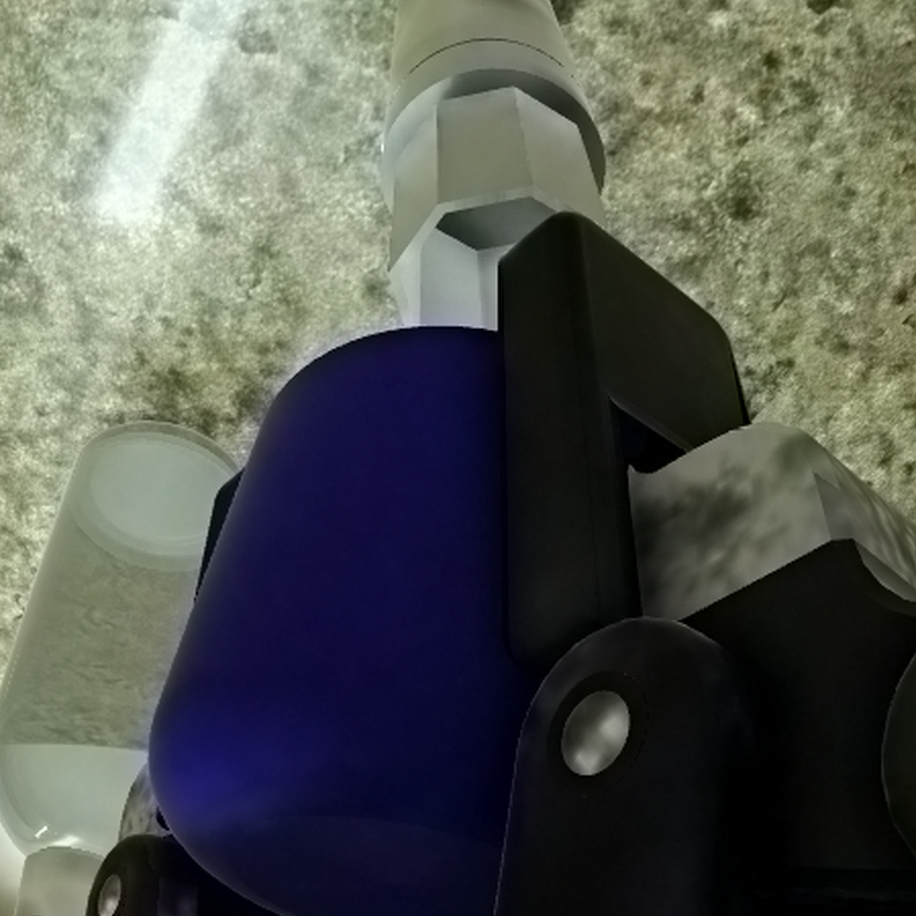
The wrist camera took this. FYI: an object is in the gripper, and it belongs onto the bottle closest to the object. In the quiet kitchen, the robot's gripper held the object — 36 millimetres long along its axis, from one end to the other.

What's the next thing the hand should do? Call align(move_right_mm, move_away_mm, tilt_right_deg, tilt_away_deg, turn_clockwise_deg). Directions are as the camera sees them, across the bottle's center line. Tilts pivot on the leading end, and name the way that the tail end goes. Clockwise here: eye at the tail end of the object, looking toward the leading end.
align(6.5, 9.3, 8, 1, 0)

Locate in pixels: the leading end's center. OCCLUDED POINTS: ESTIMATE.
(459, 496)

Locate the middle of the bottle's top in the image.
(507, 290)

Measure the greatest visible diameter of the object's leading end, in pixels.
415 px

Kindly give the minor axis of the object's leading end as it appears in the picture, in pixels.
293 px

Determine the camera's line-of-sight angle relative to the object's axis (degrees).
46°

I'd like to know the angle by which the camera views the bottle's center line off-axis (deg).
34°

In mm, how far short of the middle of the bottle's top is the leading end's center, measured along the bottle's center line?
44.8 mm

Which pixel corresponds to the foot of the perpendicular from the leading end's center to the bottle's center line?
(535, 560)

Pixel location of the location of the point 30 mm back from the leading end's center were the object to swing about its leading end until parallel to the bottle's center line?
(466, 813)

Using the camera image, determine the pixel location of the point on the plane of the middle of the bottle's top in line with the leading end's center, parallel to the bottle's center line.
(451, 231)
